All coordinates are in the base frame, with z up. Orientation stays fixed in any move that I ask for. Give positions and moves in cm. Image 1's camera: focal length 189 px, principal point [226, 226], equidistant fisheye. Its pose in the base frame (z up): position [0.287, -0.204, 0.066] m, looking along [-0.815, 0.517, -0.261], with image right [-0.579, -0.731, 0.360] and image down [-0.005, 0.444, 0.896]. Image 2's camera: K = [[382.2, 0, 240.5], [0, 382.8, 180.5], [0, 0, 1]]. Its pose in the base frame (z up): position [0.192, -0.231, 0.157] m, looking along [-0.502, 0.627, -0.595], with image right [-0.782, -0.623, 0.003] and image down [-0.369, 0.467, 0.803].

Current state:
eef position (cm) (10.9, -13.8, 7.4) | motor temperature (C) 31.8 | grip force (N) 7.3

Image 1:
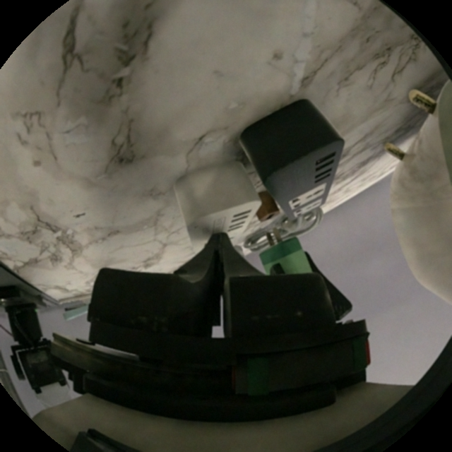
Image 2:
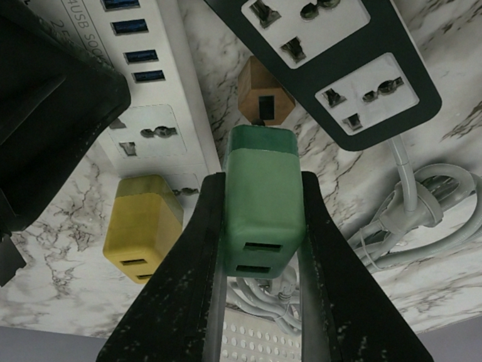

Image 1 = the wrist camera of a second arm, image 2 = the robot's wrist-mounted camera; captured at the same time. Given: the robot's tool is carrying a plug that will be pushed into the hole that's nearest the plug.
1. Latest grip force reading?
7.3 N
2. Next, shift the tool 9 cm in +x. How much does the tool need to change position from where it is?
(9.0, 0.0, 0.0)
